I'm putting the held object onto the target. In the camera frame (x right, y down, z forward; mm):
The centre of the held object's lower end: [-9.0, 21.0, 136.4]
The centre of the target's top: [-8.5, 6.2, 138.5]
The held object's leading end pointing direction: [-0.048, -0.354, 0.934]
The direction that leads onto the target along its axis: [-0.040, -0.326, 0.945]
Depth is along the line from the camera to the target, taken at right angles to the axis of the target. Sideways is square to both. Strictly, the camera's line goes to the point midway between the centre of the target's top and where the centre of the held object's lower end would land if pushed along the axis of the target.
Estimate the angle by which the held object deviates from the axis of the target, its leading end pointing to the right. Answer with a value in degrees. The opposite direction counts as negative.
-1
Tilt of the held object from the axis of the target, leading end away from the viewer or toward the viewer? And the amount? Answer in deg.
2° toward
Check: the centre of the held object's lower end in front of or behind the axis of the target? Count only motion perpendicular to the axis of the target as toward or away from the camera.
Behind
